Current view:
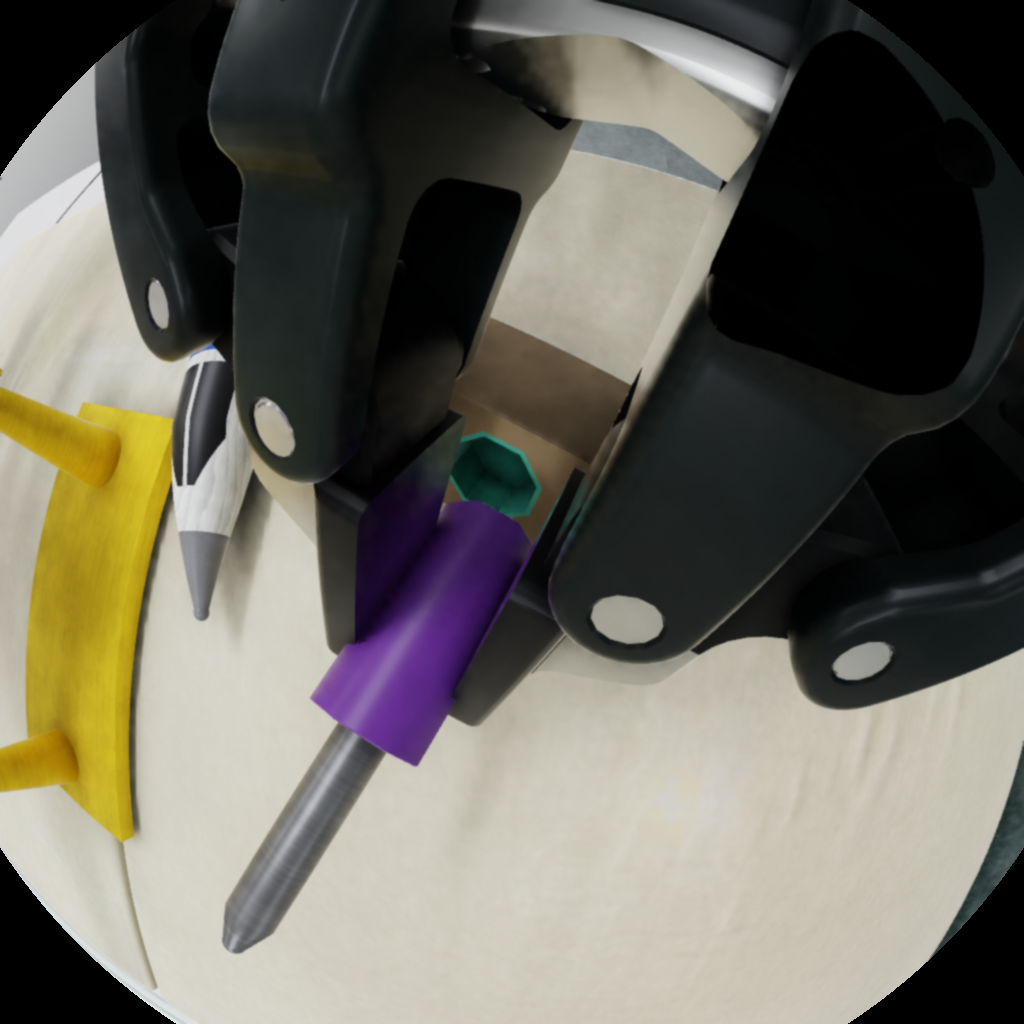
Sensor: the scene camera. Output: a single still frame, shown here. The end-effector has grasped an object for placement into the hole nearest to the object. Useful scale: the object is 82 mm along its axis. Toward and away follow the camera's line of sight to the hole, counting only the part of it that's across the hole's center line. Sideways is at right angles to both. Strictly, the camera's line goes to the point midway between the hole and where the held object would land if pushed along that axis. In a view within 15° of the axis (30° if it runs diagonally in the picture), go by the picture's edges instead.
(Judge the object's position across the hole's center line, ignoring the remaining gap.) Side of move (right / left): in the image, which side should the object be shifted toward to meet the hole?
Left
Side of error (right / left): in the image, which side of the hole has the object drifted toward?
Right
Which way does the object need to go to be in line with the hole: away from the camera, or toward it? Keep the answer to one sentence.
It needs to go away from the camera.
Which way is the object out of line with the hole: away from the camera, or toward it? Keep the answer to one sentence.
It is out of line toward the camera.
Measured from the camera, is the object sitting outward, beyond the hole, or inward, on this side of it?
Inward
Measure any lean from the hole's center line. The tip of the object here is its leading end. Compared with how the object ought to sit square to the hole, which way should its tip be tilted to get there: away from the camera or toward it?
Away from the camera
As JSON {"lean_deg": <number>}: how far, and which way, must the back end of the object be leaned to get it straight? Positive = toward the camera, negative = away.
{"lean_deg": 8}
